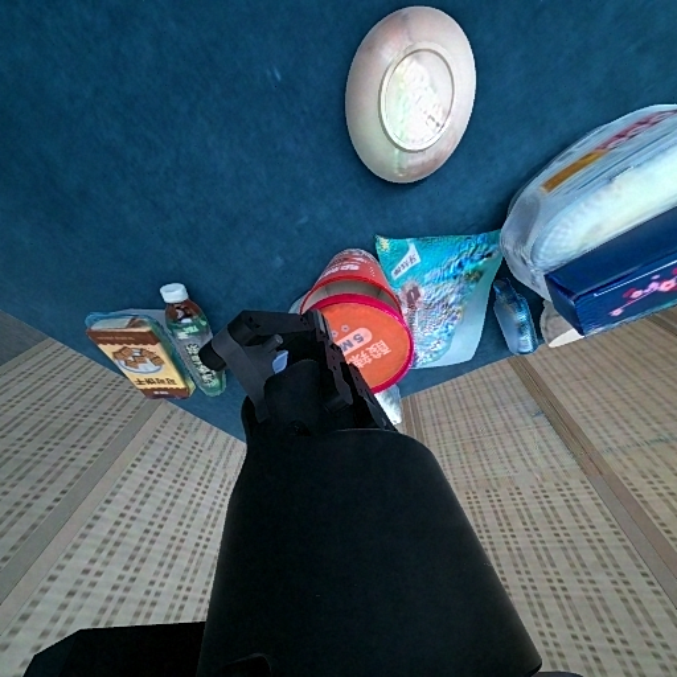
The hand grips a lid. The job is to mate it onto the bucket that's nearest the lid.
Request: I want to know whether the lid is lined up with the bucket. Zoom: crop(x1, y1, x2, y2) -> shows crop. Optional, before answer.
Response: crop(260, 200, 480, 420)
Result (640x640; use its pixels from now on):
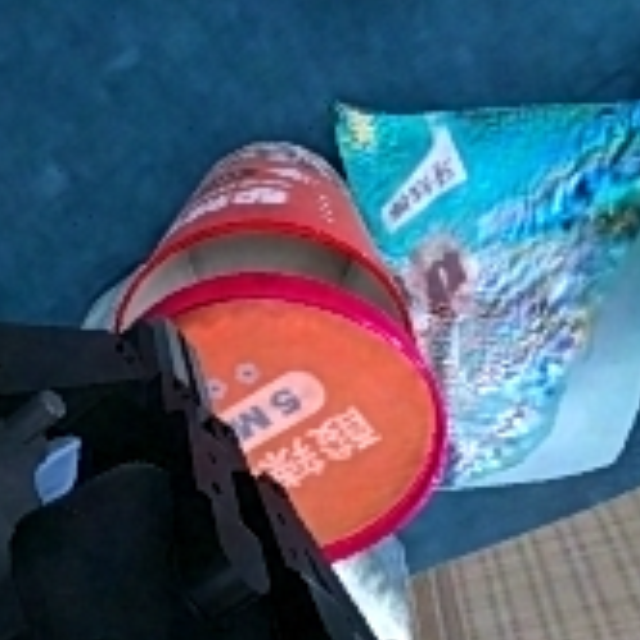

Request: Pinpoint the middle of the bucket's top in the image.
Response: [260, 368]

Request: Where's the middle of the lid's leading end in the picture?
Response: [265, 426]

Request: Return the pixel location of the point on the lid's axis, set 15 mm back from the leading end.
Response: [269, 456]

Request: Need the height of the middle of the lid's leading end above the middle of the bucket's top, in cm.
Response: 2.31 cm

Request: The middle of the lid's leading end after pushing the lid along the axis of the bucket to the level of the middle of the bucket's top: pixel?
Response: [267, 386]

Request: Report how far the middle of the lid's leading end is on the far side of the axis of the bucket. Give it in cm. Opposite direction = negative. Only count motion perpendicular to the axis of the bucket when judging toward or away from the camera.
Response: +0.79

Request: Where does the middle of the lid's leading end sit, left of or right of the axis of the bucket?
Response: right

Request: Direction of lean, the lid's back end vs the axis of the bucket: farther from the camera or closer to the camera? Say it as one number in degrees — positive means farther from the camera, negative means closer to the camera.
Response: 0
